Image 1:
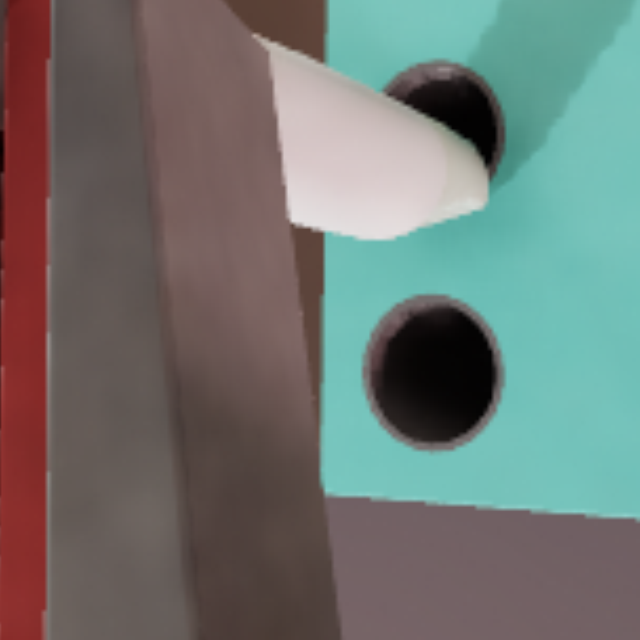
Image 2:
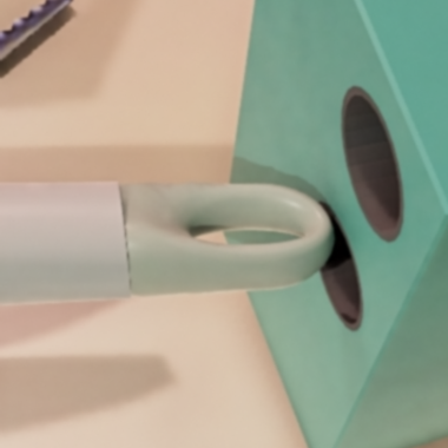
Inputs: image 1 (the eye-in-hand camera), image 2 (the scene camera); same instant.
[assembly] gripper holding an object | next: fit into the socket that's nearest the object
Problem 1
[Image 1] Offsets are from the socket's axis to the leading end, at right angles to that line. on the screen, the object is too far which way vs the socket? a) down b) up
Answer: a
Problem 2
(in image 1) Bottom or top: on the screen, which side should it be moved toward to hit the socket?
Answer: top
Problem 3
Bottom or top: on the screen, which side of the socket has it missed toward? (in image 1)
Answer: bottom
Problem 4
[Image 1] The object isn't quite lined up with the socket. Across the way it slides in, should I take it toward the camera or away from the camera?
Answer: away
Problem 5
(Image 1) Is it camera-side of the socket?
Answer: Yes.
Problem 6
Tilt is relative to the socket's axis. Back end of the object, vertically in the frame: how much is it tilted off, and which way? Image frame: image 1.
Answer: 3°, up
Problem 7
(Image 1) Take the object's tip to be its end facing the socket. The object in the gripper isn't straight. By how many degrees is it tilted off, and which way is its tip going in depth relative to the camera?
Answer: 12°, tip away from the camera
